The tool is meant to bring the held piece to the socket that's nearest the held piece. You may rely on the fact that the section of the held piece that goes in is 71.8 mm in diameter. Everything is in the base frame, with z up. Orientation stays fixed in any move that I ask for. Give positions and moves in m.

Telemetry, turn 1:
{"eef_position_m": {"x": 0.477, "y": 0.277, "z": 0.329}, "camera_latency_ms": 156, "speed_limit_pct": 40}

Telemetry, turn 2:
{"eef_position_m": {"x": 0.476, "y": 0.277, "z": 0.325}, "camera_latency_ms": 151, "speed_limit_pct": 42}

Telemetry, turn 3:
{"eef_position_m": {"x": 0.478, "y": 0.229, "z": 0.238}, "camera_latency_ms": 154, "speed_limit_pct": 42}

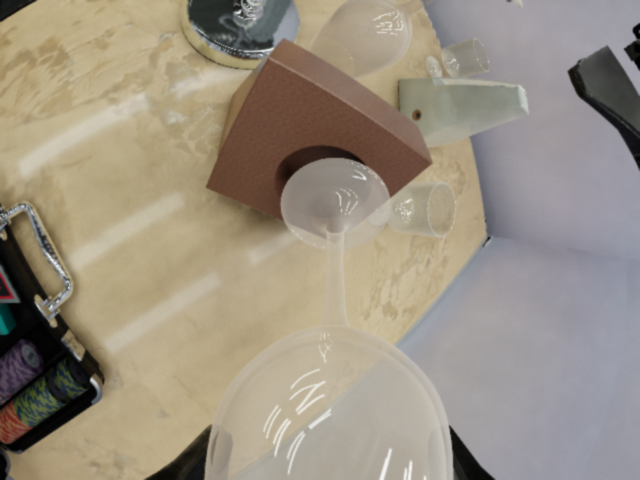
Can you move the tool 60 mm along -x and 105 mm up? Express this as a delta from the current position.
{"x": -0.060, "y": 0.000, "z": 0.105}
